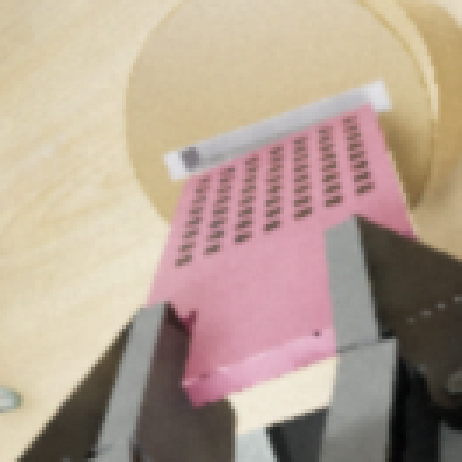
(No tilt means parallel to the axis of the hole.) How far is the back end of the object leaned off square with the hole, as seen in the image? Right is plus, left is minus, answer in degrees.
10°
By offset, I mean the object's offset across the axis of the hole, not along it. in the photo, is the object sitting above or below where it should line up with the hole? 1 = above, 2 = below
2
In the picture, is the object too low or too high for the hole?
It's too low in the picture.
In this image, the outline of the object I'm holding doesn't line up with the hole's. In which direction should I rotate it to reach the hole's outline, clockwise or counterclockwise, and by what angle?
Clockwise, 2°.
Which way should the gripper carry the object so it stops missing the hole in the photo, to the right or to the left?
It should carry it to the left.
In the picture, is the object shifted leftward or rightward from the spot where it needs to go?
It's shifted rightward.
